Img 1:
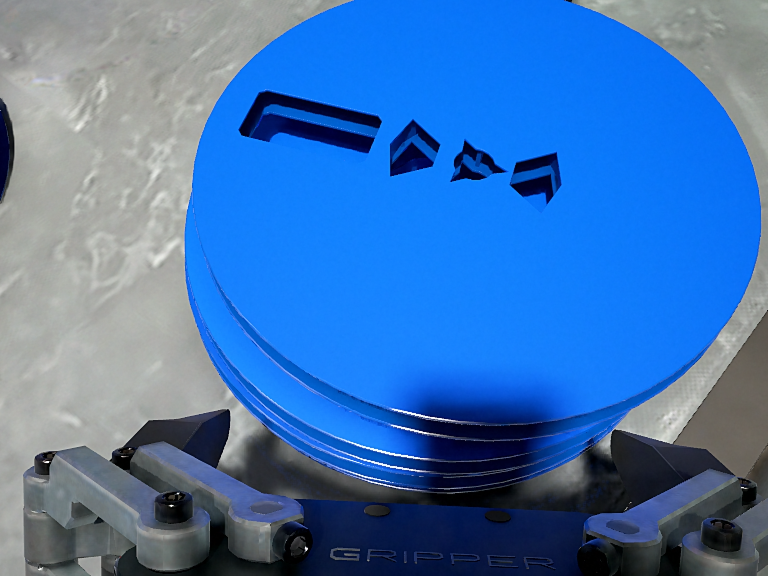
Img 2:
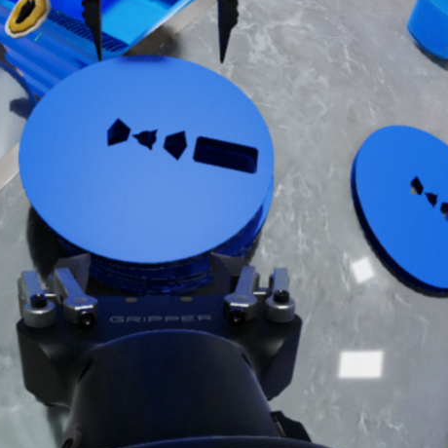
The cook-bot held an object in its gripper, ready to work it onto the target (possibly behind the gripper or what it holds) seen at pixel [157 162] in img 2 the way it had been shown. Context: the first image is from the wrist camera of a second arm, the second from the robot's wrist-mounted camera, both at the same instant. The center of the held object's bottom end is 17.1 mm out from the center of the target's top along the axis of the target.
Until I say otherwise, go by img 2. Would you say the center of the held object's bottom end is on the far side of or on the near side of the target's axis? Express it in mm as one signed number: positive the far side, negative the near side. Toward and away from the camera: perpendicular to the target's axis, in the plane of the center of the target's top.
+0.3
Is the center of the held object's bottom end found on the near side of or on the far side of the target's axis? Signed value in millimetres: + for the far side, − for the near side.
+0.3
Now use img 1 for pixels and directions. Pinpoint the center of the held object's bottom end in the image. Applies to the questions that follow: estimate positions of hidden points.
[470, 187]
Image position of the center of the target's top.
[442, 216]
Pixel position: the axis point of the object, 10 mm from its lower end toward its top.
[473, 167]
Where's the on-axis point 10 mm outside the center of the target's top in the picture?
[444, 198]
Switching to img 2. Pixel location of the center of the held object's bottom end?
[146, 148]
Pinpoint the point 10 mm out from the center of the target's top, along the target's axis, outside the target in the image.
[157, 155]
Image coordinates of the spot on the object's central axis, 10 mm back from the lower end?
[146, 139]
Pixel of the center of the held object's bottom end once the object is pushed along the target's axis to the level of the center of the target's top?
[146, 162]
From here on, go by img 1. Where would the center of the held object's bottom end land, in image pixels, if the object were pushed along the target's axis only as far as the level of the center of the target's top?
[465, 218]
